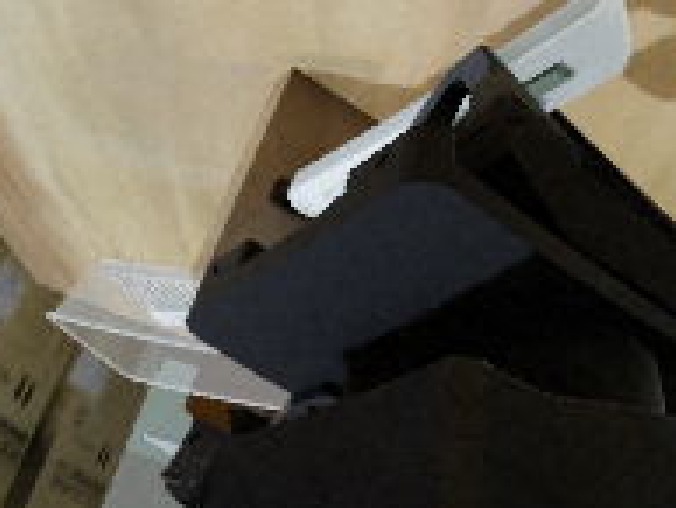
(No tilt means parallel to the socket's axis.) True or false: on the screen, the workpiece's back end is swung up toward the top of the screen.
False

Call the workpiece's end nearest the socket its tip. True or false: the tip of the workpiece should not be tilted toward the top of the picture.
True

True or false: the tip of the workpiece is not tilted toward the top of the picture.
False
